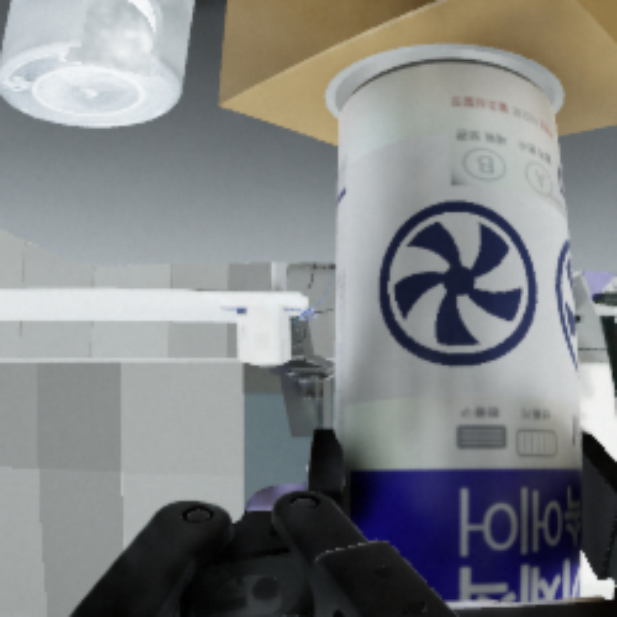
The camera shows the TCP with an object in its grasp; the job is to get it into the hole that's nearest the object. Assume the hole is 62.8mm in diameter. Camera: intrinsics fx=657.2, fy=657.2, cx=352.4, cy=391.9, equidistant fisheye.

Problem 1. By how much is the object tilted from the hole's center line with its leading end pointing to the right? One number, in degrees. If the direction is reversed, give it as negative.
-1
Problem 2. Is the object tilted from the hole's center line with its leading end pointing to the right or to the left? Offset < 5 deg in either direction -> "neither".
neither
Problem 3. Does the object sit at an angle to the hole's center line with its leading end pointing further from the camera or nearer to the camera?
further
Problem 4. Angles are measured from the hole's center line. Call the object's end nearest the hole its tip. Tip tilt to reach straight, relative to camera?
9° toward the camera.
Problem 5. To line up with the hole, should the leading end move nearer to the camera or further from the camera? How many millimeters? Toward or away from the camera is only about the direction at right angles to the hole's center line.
1 mm further
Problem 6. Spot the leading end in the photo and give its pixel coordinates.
(446, 117)
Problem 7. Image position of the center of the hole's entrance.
(444, 101)
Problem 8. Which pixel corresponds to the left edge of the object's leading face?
(343, 122)
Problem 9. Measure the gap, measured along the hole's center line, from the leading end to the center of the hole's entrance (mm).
6
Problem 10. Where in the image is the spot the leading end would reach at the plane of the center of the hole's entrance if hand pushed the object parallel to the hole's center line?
(445, 100)
